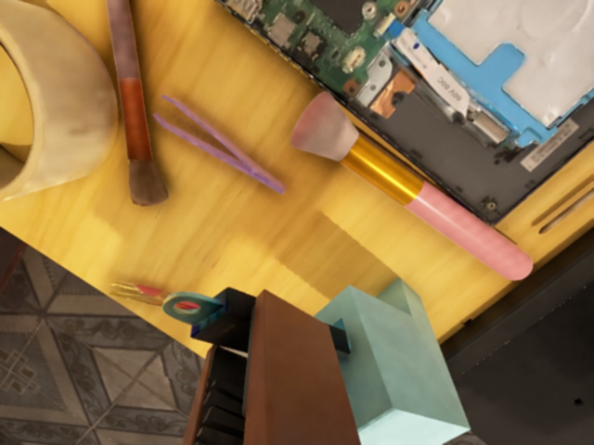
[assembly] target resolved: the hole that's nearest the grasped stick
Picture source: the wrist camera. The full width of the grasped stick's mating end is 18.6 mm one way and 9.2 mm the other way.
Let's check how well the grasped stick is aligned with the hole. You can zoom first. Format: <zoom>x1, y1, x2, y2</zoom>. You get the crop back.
<zoom>160, 205, 400, 445</zoom>
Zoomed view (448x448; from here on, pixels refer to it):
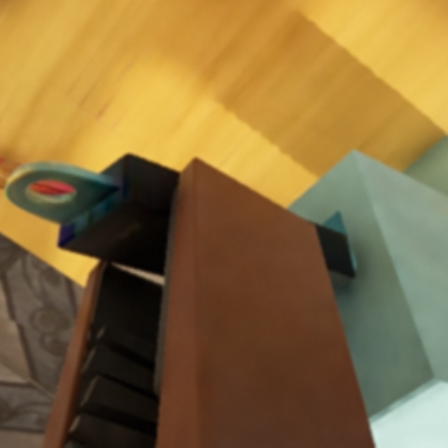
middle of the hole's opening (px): (310, 267)
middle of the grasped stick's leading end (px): (321, 275)
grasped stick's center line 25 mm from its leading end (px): (228, 243)
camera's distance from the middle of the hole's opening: 14.3 cm
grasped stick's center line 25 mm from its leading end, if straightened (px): (227, 242)
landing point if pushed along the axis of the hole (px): (323, 275)
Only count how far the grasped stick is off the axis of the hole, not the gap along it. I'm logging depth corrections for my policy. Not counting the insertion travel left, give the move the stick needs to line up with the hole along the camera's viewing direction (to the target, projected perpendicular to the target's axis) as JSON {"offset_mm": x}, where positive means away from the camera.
{"offset_mm": 4.5}
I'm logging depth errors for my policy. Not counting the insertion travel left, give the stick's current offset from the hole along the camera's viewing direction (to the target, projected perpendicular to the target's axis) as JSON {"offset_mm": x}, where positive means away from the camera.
{"offset_mm": -4.5}
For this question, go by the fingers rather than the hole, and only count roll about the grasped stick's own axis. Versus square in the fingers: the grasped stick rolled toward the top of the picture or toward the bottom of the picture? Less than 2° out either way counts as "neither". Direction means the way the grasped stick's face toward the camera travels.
down
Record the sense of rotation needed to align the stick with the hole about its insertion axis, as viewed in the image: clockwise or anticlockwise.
anticlockwise
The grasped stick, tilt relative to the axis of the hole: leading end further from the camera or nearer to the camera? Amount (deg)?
further, 1.6°
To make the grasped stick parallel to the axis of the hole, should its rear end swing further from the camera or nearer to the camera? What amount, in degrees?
further, 1.6°
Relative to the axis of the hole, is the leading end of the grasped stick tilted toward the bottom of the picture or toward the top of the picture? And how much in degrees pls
up, 0.4°
